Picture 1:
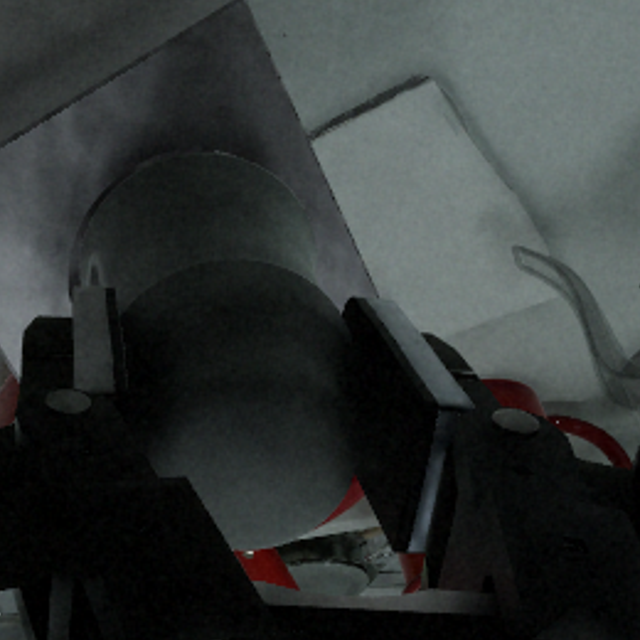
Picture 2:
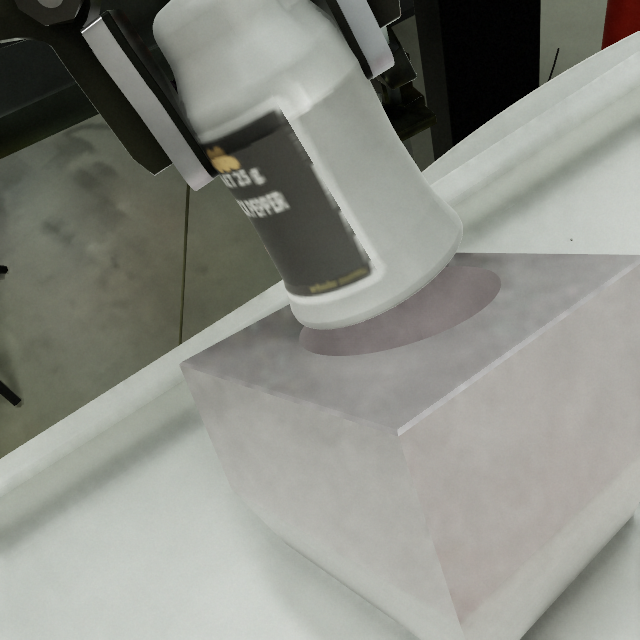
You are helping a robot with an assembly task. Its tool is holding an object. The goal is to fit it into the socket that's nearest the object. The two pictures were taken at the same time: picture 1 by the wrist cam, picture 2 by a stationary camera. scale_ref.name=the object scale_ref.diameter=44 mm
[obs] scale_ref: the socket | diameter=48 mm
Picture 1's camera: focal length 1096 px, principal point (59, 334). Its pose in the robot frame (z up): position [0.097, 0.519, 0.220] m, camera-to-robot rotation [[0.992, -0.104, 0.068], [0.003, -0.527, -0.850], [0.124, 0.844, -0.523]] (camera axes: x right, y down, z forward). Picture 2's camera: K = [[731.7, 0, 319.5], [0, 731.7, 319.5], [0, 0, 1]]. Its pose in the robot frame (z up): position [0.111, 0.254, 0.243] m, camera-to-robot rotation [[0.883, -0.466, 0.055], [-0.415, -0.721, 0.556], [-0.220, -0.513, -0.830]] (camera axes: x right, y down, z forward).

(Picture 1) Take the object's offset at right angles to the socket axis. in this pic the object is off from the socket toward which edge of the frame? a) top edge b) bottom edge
a
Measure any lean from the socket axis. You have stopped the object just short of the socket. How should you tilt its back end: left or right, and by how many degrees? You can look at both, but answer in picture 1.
Right, 13°
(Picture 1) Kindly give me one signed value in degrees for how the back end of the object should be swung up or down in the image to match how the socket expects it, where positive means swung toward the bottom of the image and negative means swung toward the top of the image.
-7°
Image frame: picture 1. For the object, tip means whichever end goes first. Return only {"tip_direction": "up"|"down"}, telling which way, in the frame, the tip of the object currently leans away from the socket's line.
{"tip_direction": "up"}
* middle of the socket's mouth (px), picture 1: (186, 270)
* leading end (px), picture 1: (196, 264)
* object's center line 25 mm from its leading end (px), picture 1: (212, 322)
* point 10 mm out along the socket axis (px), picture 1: (203, 285)
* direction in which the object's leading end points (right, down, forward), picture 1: [0.01, -0.45, 0.89]
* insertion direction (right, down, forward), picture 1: [-0.23, -0.33, 0.92]
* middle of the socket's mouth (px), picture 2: (397, 307)
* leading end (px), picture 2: (377, 269)
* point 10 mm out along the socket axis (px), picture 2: (385, 267)
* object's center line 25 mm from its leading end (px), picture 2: (323, 179)
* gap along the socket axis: 9.1 mm
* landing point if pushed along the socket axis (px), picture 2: (388, 304)
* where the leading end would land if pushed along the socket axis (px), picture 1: (180, 251)
